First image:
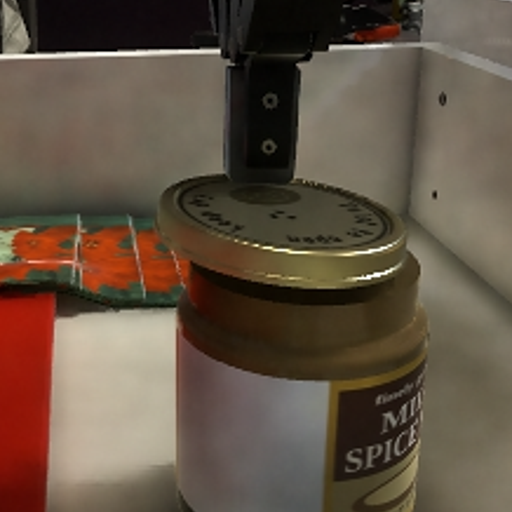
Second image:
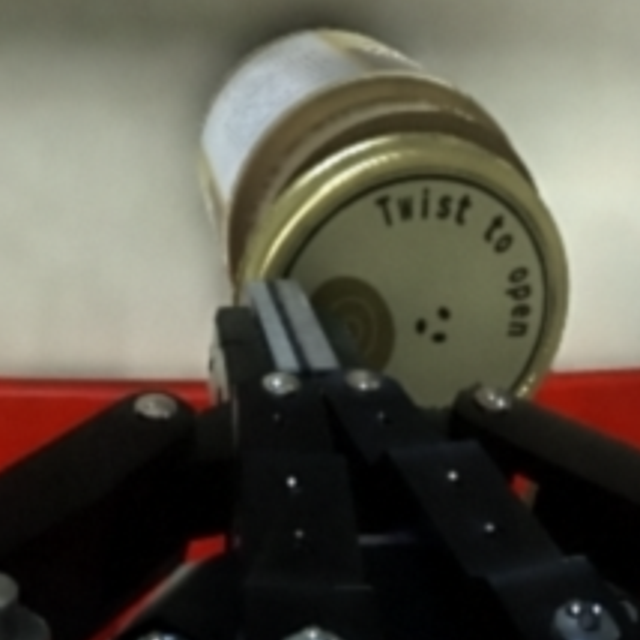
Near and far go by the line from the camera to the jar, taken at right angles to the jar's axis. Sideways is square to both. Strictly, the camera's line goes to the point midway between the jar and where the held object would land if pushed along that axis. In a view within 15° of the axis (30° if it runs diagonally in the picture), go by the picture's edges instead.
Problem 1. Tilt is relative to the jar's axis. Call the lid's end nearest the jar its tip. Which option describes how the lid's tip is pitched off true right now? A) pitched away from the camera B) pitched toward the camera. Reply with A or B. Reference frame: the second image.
A
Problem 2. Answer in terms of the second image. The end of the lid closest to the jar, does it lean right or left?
It leans left.
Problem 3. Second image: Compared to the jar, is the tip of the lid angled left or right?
Left.
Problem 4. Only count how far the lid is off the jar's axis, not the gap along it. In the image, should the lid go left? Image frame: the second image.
No
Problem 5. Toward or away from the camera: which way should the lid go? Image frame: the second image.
Toward the camera
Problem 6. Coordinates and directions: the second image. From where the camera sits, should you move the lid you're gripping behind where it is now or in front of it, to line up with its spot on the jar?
In front
